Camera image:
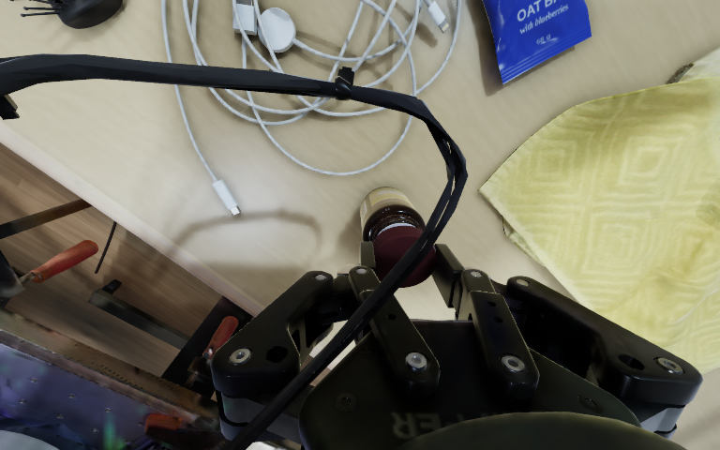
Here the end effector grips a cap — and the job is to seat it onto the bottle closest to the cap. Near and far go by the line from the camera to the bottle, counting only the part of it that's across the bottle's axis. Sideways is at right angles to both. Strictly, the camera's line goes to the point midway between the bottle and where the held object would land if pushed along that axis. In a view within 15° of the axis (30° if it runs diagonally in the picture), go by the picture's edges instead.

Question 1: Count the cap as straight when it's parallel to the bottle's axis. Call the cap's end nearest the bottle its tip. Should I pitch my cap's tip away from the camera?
Yes.

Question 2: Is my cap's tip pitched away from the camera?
No.

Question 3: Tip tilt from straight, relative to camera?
10° toward the camera.

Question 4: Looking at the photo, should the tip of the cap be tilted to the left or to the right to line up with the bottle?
To the left.

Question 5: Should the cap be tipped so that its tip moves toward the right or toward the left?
Its tip should move toward the left.
